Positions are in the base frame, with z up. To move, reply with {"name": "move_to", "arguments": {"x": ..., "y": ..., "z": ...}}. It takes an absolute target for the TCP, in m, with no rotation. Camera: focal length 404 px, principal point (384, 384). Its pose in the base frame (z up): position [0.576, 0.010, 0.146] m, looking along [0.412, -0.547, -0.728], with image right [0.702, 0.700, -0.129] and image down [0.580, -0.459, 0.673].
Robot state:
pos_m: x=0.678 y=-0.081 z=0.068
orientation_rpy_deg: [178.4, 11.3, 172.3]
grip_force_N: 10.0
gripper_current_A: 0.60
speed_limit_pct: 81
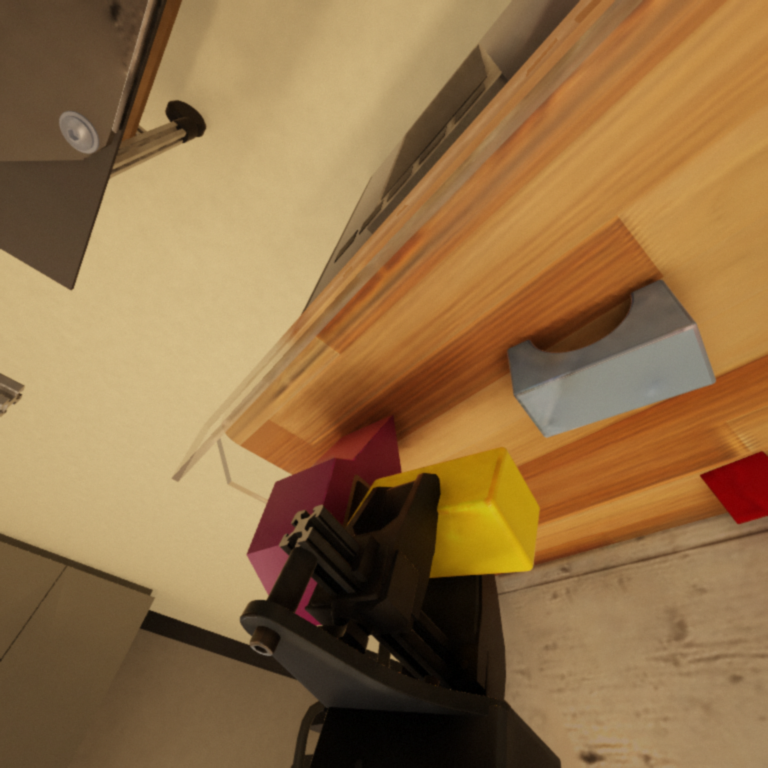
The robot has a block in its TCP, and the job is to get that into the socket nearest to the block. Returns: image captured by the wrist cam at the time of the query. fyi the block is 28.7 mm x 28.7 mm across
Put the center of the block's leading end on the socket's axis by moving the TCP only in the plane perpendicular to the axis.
{"name": "move_to", "arguments": {"x": 0.678, "y": -0.081, "z": 0.068}}

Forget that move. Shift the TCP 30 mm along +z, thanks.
{"name": "move_to", "arguments": {"x": 0.678, "y": -0.081, "z": 0.098}}
